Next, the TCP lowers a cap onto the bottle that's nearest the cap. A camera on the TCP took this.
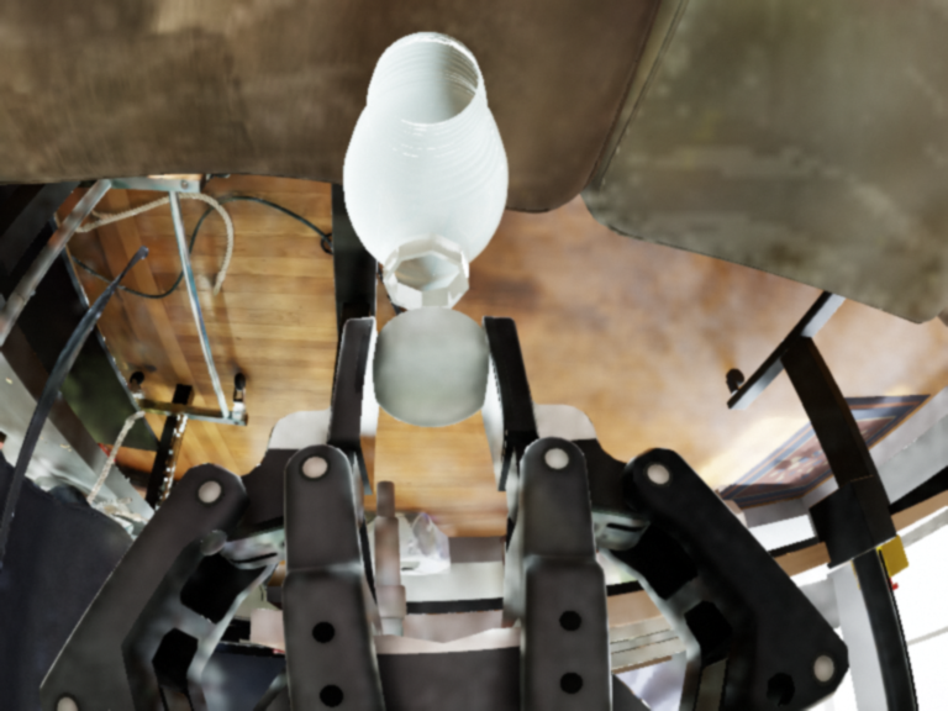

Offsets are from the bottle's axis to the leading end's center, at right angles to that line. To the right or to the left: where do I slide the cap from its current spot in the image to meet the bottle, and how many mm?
To the left, 0.8 mm
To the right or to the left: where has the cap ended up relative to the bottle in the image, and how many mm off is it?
To the right, 0.8 mm
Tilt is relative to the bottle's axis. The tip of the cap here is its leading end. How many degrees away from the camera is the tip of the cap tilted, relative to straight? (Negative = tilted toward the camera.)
13.3°
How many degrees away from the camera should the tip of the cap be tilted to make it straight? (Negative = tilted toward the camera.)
-13.3°
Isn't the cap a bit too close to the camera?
No
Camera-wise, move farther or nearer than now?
Nearer
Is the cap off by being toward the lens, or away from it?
Away from the lens, 1.7 mm.
